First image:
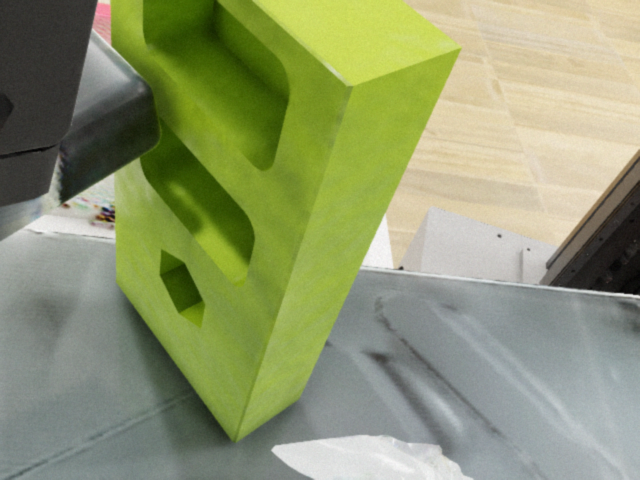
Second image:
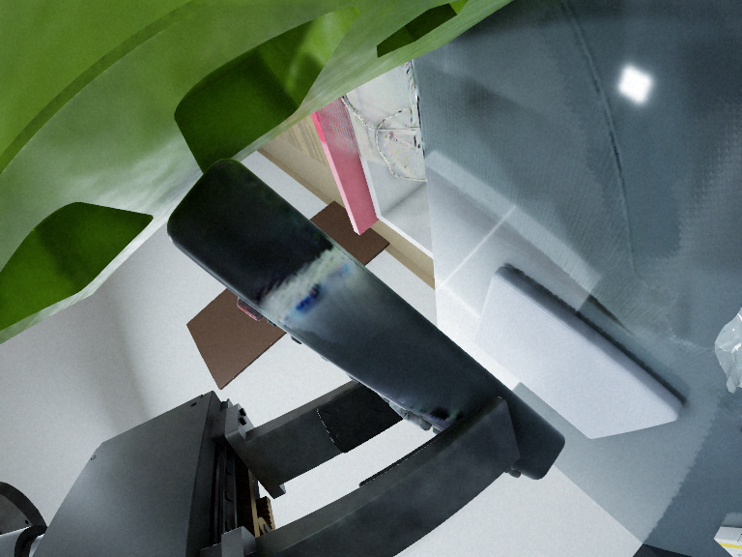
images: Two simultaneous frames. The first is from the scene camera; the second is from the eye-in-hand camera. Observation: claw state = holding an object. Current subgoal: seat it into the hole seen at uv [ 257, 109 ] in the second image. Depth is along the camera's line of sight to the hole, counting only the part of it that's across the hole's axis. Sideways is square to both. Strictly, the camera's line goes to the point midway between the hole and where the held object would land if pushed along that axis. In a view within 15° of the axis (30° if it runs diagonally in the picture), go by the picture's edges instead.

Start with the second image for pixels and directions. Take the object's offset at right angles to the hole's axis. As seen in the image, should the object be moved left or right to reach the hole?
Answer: Right

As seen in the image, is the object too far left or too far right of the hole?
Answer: Too far left

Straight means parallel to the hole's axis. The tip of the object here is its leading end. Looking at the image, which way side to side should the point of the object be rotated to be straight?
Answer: Right

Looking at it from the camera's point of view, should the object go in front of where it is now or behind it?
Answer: front

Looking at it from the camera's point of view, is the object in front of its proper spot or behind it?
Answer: behind

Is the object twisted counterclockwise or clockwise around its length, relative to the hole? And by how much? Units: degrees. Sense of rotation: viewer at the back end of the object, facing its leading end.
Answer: 1.8 deg clockwise

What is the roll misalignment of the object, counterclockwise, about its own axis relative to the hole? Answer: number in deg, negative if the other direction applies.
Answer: -1.8
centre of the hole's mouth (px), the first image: (191, 196)
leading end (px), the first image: (112, 63)
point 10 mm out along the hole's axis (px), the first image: (157, 210)
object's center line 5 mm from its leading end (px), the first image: (94, 73)
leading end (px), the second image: (200, 202)
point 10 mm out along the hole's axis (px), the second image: (290, 153)
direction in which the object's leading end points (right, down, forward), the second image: [-0.73, -0.60, -0.33]
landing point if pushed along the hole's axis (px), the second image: (194, 193)
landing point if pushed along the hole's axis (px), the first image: (123, 61)
